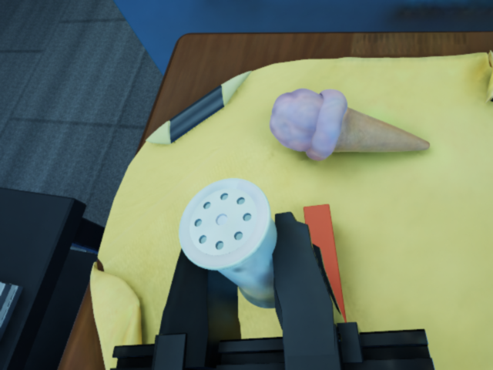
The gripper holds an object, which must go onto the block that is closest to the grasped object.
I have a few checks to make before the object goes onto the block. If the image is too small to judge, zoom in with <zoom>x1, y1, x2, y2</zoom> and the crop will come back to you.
<zoom>150, 110, 410, 370</zoom>
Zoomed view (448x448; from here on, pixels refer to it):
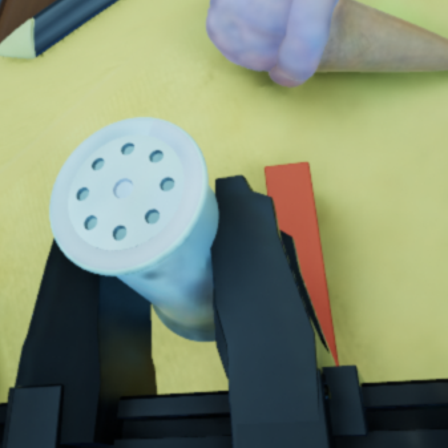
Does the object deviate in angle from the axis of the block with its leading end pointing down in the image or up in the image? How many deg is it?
8.6° down
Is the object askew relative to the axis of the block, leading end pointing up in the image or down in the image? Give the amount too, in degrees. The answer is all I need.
8.6° down
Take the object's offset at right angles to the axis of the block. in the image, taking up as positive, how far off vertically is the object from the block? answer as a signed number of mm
+5.7 mm
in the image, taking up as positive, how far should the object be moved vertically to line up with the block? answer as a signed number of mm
-5.7 mm
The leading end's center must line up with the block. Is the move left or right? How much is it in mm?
21.5 mm right
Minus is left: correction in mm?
21.5 mm
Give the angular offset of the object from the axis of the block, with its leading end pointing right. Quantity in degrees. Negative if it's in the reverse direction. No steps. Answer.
+7.4
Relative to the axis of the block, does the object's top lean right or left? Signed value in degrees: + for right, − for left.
-7.4
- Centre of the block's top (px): (305, 313)
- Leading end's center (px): (208, 277)
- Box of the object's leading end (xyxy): [150, 218, 271, 343]
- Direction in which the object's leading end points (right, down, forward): [0.35, 0.50, 0.79]
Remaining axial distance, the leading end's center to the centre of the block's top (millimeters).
Hard to tell when looking along the axis: roughly 21 to 39 mm. A look from the side would help.
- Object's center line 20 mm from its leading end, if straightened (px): (192, 261)
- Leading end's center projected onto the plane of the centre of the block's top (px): (226, 294)
